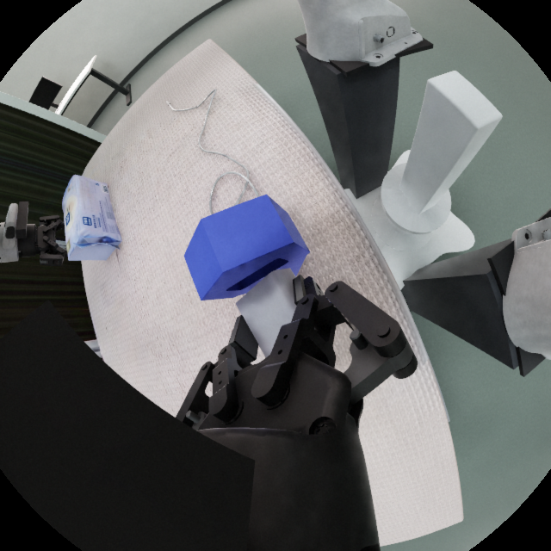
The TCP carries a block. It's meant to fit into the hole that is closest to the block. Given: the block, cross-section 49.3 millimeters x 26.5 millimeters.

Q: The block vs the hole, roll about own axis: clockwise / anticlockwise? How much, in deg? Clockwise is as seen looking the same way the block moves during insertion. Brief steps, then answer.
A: Across its leading end, its midline runs from (244, 301) to (283, 268)
Matched to the hole, that would run from (239, 302) to (287, 269)
So it's rolled about 16° anticlockwise
=> anticlockwise, 16 degrees
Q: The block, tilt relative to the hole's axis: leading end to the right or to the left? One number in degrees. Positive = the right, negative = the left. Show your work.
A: Leading end at (262, 286)
30 mm back along its center line: (281, 319)
If it were straight, that would be at (279, 321)
The difference has a component of 2.8 px to the right
At about 1.3 px/mm, that's 2.8 / 1.3 = 2.2 mm
Its back end leans asin(2.2 / 30) = 4° that way, so its leading end points to the left
=> -4
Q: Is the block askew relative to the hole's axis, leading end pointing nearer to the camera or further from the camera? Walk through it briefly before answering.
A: If it were straight, the block would be seen about 79° from end-on
It's seen about 76° from end-on
Its back end leans 79 - 76 = 3° nearer to the camera, so its leading end points further from the camera
=> further
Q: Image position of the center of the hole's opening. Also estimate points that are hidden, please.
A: (257, 275)
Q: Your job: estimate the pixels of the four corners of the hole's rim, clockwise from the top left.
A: (223, 291), (278, 257), (290, 261), (241, 290)
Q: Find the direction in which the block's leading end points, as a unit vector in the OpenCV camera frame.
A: [-0.50, -0.83, 0.25]
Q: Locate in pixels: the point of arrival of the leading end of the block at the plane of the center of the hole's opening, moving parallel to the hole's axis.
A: (257, 277)
